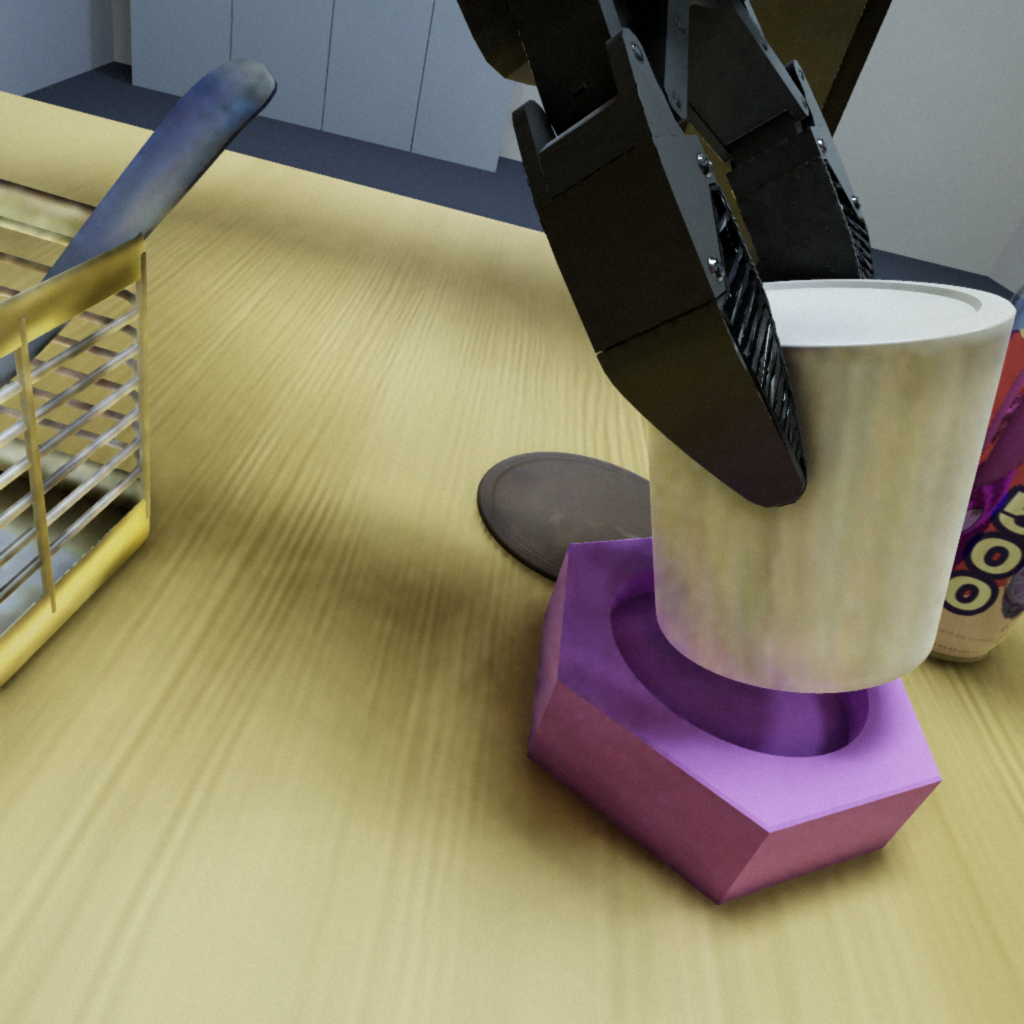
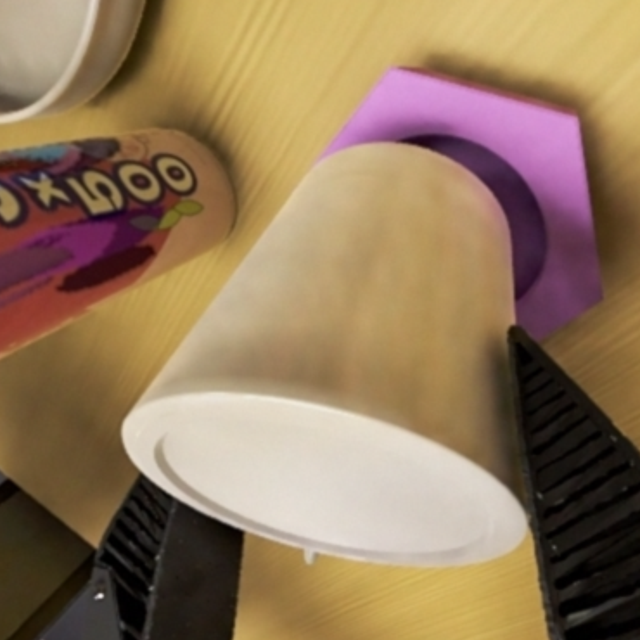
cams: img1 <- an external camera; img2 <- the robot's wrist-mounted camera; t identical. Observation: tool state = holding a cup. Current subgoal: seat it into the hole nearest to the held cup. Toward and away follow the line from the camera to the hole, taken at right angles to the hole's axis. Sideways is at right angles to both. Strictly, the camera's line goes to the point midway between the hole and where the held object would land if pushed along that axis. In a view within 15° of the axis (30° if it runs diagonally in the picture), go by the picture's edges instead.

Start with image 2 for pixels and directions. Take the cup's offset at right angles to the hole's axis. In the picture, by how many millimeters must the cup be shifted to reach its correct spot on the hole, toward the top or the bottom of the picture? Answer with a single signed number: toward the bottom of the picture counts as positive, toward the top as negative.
+5 mm
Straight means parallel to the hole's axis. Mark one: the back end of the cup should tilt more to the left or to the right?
left
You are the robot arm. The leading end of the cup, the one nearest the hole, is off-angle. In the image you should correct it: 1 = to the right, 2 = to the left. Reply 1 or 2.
1
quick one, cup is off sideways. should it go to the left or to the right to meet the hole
to the right
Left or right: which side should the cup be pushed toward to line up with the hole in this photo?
right
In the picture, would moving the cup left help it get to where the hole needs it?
No
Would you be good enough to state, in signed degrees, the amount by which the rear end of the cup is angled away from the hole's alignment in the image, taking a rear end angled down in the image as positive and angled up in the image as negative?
+20°
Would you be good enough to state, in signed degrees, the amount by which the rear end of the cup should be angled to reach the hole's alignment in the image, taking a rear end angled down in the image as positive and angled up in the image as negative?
-20°
